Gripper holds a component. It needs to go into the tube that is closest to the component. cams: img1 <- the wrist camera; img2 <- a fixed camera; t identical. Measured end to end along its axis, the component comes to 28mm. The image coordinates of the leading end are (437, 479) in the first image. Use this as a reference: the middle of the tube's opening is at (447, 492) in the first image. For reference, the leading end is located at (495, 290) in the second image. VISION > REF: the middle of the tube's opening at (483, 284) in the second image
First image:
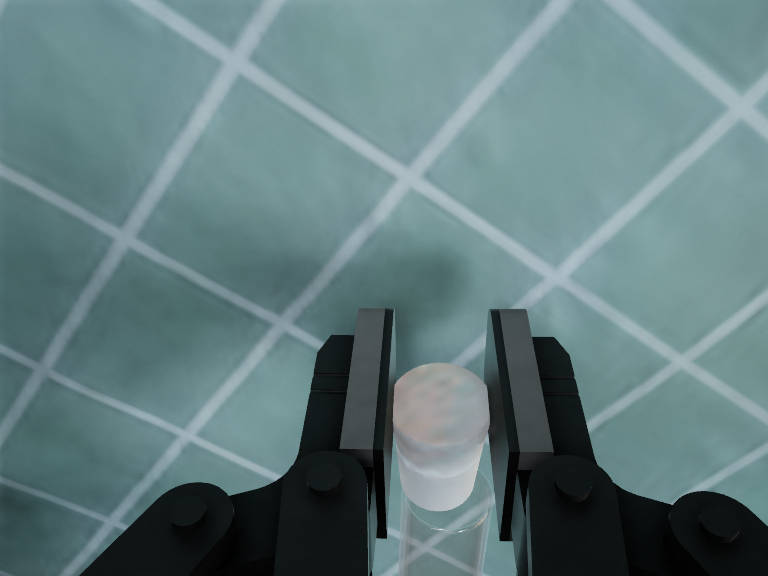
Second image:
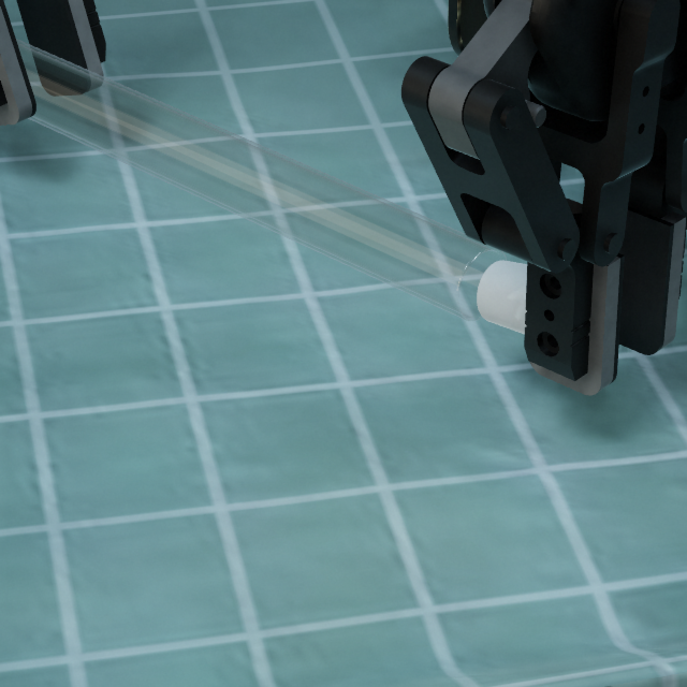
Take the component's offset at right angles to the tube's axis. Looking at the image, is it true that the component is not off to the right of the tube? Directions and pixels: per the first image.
Yes
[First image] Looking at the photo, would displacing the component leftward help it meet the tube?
No
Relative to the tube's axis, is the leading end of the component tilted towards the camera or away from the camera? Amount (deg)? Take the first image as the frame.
8 deg away
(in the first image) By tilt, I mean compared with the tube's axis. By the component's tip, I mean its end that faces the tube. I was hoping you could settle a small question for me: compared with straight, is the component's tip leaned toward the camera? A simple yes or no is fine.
No
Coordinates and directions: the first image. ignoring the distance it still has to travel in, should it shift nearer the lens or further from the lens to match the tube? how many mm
nearer the lens, 2 mm
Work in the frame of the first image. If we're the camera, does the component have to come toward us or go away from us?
toward us
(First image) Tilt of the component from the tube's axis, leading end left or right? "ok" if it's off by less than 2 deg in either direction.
ok
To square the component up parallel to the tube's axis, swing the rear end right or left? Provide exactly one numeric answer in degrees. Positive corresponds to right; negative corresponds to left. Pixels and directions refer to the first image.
+1
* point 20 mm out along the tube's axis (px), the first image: (453, 429)
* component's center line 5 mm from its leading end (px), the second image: (510, 294)
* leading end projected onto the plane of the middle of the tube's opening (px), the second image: (488, 287)
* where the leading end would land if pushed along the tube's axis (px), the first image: (436, 485)
